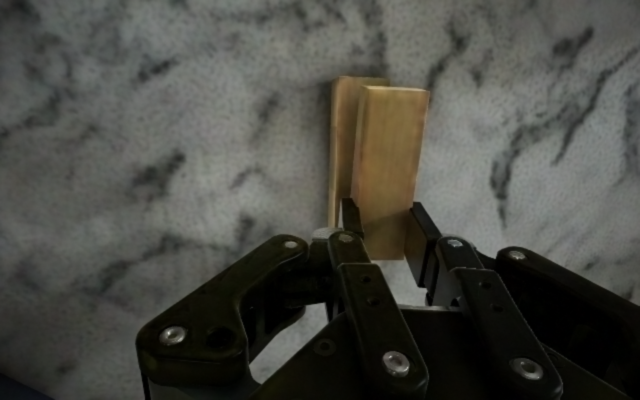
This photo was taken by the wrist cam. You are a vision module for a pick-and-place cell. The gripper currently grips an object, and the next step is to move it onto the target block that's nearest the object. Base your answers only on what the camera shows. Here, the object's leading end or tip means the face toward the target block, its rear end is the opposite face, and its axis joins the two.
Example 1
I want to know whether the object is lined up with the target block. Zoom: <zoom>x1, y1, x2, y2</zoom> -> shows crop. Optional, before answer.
<zoom>210, 30, 520, 340</zoom>
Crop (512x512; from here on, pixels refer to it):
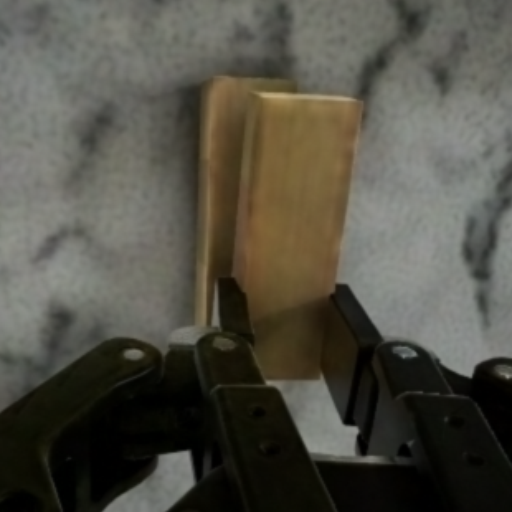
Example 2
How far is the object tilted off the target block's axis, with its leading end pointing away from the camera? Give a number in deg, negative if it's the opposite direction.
1
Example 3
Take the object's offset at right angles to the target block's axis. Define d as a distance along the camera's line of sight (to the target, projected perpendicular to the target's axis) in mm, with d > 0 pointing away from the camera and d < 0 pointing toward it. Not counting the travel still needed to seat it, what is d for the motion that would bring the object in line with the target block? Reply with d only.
-6.9
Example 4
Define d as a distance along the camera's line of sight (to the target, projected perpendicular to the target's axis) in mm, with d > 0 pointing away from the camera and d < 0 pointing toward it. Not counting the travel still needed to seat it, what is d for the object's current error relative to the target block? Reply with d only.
6.9
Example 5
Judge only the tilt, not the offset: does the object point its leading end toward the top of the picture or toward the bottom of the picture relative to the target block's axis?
Up
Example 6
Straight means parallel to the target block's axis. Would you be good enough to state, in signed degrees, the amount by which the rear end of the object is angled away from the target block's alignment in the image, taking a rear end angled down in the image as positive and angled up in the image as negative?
+10°
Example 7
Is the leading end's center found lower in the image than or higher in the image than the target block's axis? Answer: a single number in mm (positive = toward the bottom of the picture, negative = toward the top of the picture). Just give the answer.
2.2
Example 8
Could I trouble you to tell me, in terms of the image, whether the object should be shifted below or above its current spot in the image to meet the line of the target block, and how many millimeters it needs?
Above, 2.2 mm
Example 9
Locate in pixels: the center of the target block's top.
(250, 215)
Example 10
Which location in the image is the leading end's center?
(279, 235)
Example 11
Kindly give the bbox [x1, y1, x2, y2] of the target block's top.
[204, 74, 300, 343]
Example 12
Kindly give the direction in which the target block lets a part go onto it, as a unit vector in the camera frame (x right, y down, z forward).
[-0.19, -0.21, 0.96]
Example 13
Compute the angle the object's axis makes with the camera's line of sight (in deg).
23 degrees
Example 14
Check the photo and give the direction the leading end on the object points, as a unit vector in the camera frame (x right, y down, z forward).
[-0.10, -0.37, 0.92]
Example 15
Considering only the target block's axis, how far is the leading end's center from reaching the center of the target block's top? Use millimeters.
8.2 mm
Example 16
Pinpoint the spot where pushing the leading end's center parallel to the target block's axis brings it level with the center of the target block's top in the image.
(269, 231)
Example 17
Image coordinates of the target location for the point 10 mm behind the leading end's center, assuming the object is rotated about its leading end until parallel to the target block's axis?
(292, 240)
